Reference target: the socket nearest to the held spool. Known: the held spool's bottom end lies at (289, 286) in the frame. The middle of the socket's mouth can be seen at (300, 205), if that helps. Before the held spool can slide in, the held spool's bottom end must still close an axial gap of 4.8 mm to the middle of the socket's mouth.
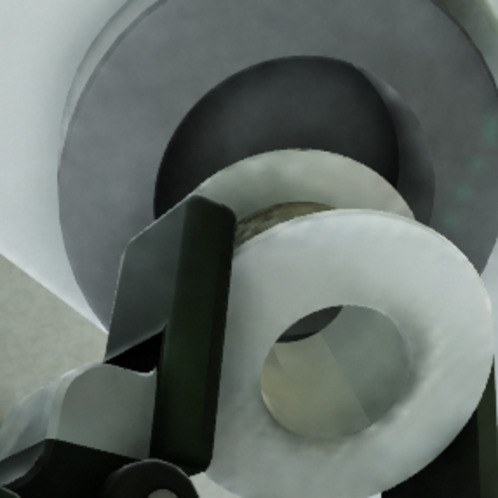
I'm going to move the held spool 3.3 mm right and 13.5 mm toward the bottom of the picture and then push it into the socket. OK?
Not yet. That move goes the wrong way. Swing the held spool's back end 2.0° toward the top of the picture, pivoting on its leading end. Move the held spool 3.3 mm right and 13.5 mm toward the top of the picture. Then push it straight in.
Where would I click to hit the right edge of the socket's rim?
(434, 194)
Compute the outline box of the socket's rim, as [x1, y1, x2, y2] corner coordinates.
[153, 55, 434, 334]
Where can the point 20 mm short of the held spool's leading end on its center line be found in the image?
(318, 339)
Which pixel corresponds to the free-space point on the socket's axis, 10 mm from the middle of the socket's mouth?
(315, 223)
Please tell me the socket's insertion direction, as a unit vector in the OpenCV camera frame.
[-0.26, -0.43, 0.86]
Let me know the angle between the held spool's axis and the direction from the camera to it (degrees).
28.8
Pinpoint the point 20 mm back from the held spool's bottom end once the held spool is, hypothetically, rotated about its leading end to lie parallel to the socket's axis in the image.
(319, 335)
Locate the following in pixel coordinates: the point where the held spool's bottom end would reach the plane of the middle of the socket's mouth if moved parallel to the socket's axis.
(283, 276)
